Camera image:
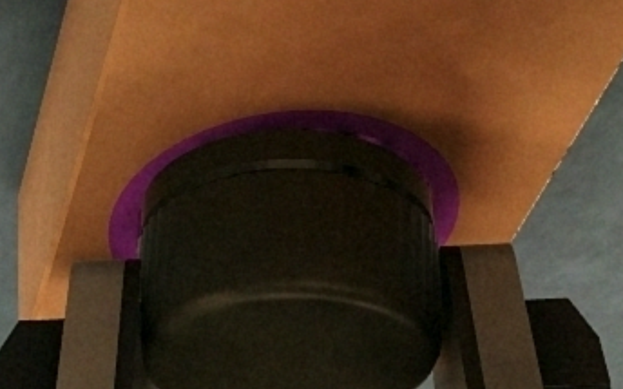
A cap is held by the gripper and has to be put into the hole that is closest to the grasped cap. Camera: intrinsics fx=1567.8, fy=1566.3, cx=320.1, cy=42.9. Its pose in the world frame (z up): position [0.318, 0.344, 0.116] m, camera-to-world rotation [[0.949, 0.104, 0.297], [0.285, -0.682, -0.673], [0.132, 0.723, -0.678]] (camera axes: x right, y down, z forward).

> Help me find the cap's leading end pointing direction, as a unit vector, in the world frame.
[0.08, 0.11, -0.99]
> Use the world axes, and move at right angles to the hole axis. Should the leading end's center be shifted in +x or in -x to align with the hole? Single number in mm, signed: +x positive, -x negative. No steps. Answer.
+1.6
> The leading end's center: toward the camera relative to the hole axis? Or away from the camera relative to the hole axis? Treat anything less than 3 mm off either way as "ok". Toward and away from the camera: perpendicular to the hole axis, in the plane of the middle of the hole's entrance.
Toward
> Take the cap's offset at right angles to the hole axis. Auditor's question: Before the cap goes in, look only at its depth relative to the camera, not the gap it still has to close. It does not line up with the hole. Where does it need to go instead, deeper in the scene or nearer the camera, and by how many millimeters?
Deeper in the scene, 5.7 mm
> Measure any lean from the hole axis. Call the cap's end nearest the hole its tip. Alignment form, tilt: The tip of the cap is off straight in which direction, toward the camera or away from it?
The tip is off straight by 4.5° toward the camera.
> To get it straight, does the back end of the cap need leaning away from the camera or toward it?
Toward the camera
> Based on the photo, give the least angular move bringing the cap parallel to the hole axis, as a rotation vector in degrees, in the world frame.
[-6, 5, 0]
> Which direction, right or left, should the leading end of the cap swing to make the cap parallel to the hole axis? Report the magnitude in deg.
Left, 6.5°
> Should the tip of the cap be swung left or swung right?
It should be swung left.
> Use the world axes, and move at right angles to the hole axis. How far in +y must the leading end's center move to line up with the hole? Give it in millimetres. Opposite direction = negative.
-5.4
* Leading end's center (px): [287, 209]
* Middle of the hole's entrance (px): [285, 225]
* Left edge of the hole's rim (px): [136, 248]
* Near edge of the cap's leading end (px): [274, 126]
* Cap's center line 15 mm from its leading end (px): [289, 344]
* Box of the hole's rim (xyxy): [134, 128, 433, 311]
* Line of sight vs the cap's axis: 57.8°
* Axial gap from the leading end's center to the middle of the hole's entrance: 2.1 mm
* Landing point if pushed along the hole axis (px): [285, 192]
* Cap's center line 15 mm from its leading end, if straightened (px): [306, 336]
